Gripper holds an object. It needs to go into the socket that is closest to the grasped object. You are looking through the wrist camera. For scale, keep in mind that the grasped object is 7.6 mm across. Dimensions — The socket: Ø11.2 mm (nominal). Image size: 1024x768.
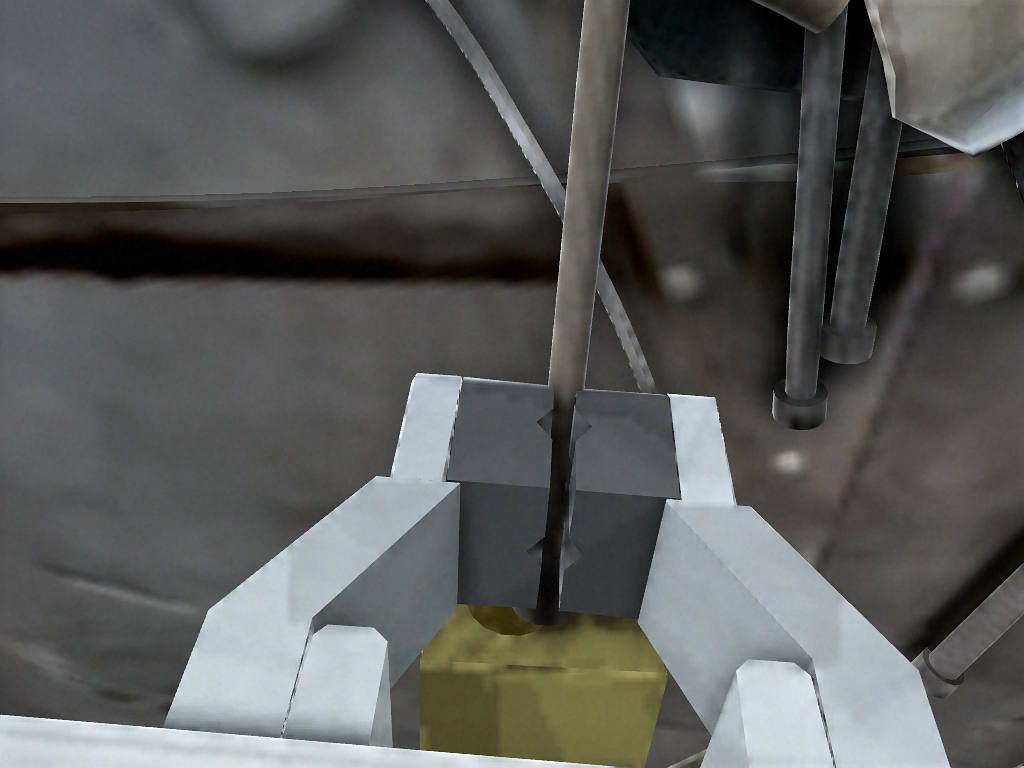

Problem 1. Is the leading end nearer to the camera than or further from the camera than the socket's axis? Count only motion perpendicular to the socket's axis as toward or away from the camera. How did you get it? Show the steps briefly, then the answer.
Leading end at (543, 603), socket at (512, 598)
Gap along the axis ≈ 3.6 mm
Pushed straight in, it lands at (540, 622)
Its miss has a component of 21.0 px nearer to the camera
Scale that way ≈ 6.46 px/mm
Offset = 21.0 / 6.46 = 3.3 mm
=> Nearer
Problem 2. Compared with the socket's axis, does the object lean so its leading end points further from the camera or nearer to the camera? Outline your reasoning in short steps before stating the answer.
If it were straight, the object would be seen about 40° from end-on
It's seen about 49° from end-on
Its rear end leans 49 - 40 = 9° further from the camera, so its leading end points nearer to the camera
=> Nearer
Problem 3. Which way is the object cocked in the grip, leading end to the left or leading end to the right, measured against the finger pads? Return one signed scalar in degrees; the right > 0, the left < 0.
0
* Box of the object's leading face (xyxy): [511, 581, 575, 626]
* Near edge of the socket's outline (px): (507, 635)
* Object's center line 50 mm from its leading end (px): (588, 188)
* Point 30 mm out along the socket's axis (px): (528, 407)
